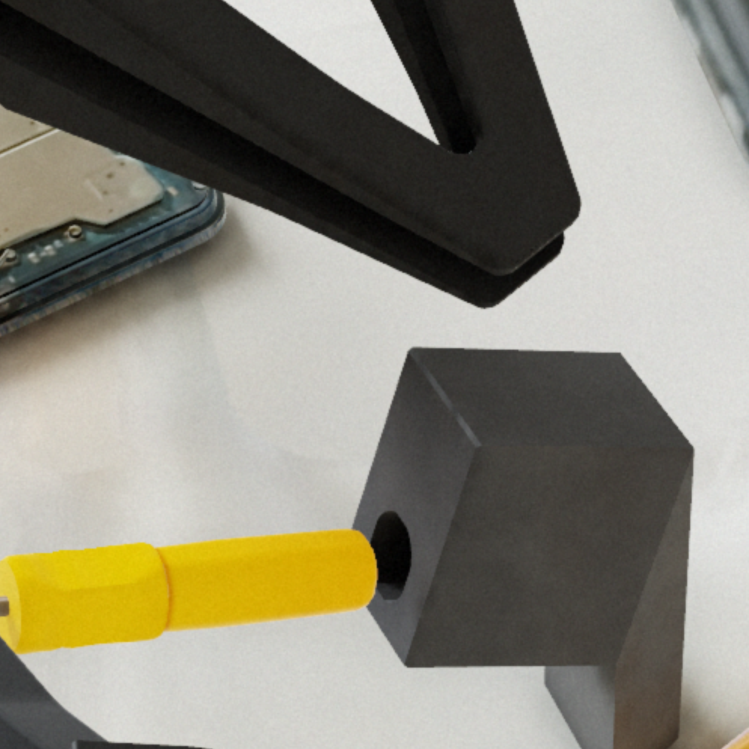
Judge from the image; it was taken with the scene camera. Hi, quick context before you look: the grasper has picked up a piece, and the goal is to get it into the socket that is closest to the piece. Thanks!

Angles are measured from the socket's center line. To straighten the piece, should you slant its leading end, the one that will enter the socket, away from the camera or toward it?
away

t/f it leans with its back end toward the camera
false

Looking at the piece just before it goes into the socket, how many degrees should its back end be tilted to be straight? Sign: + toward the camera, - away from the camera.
+6°

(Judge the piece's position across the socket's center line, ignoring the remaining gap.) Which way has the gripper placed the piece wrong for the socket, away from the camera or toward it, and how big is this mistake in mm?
Toward the camera, 7.8 mm.

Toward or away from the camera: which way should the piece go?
Away from the camera

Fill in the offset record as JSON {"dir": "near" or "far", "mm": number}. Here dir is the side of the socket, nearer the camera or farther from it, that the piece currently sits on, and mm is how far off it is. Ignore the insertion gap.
{"dir": "near", "mm": 7.8}

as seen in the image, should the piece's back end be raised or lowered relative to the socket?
it should be raised.

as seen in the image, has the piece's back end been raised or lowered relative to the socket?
it's been lowered.

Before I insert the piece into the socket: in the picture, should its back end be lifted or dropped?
Lifted

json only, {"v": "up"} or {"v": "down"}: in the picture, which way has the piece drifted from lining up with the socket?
{"v": "down"}

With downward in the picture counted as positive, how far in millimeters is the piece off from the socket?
+1.6 mm
